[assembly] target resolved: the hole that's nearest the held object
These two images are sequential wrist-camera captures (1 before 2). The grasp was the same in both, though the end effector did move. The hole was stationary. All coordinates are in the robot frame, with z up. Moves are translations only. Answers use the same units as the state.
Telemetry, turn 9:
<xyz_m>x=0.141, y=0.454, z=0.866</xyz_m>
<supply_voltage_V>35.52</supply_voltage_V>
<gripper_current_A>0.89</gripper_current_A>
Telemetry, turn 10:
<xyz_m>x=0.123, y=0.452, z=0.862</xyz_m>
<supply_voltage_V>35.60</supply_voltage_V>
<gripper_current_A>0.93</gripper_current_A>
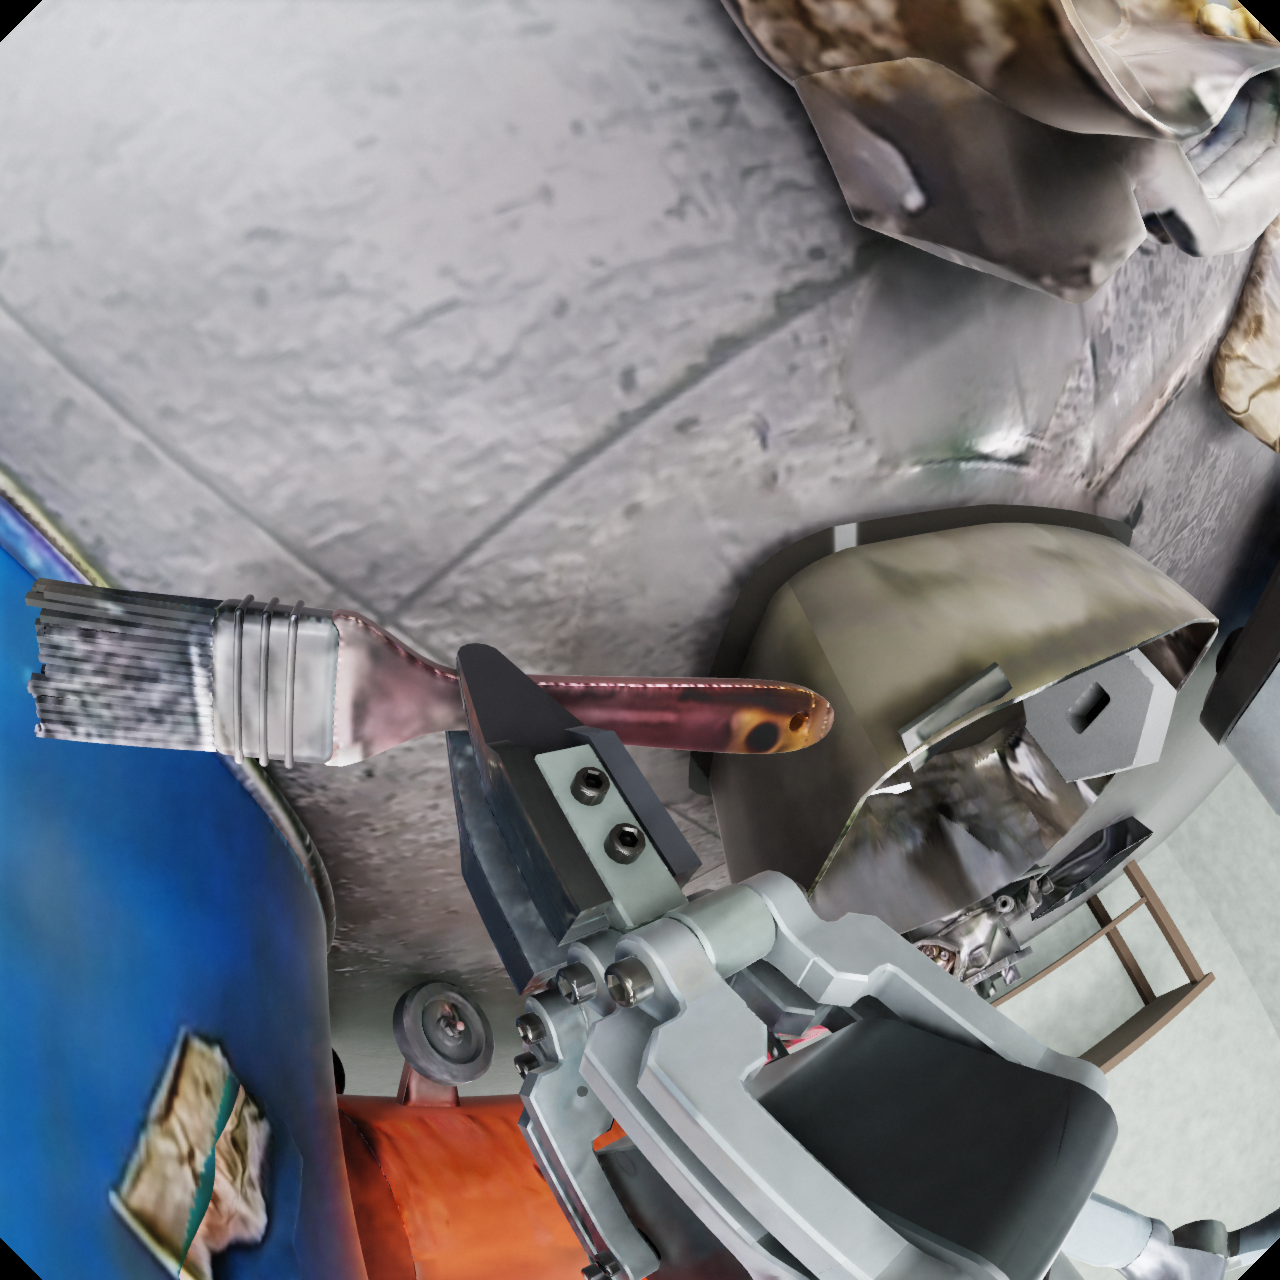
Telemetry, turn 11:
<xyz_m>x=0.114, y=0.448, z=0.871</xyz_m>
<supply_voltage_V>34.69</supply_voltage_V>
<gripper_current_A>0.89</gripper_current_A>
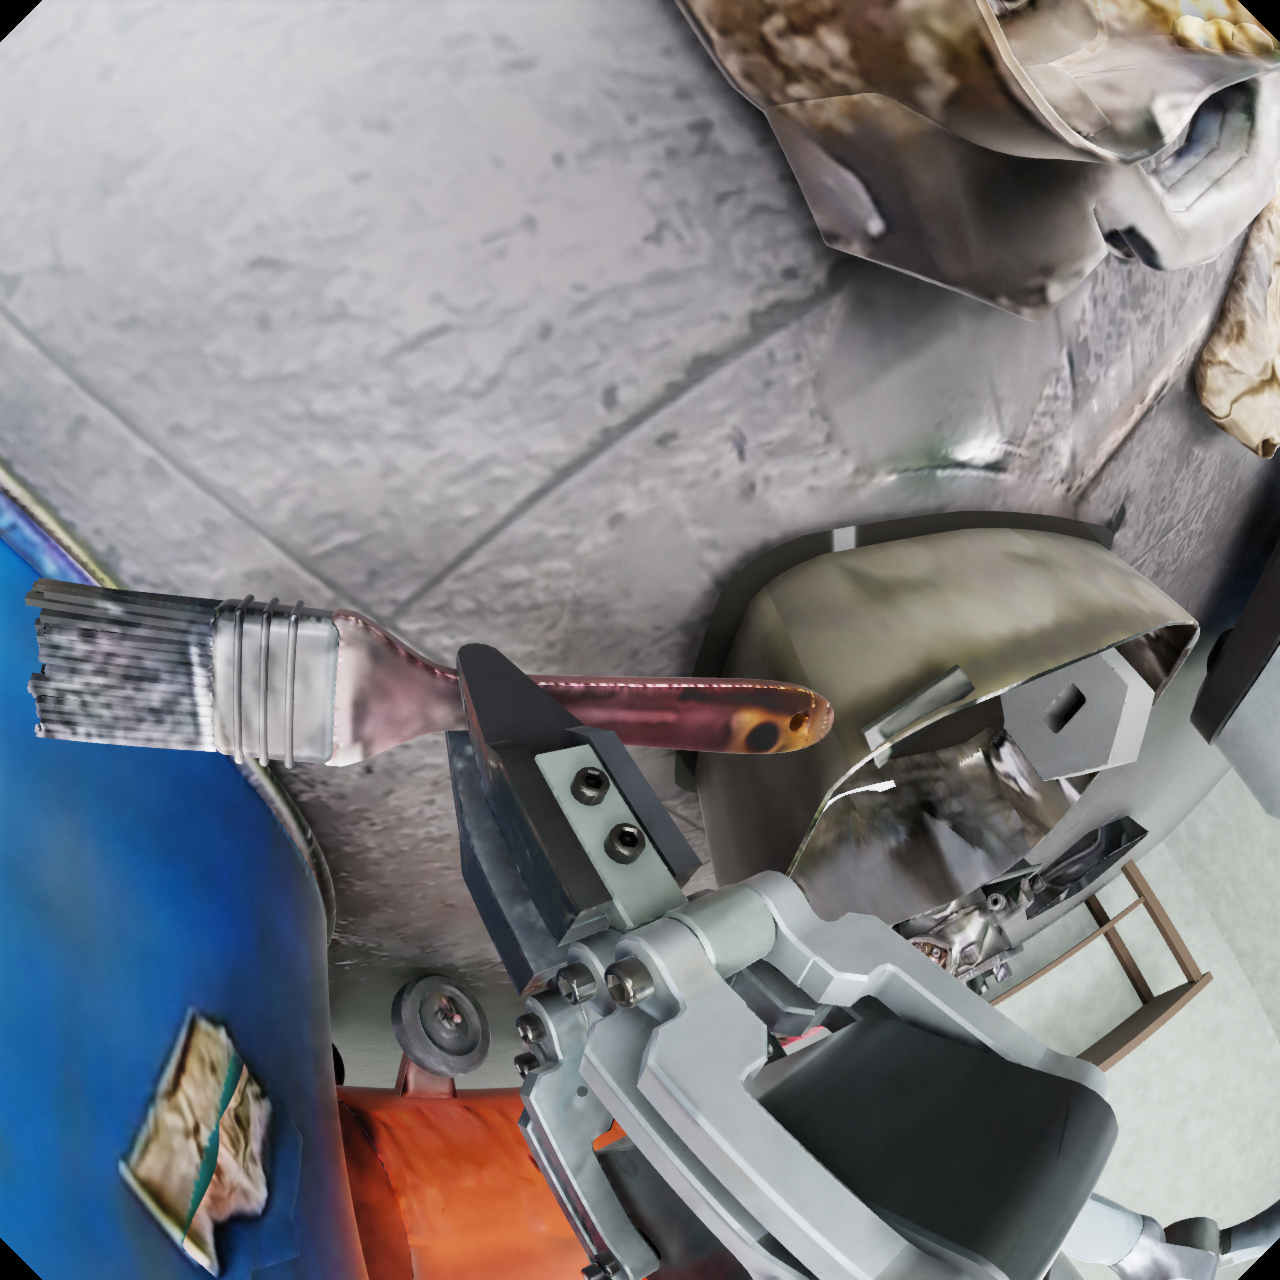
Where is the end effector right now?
x=0.114, y=0.448, z=0.871
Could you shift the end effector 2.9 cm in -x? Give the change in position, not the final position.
x=-0.029, y=0.000, z=0.000
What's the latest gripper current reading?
0.89 A
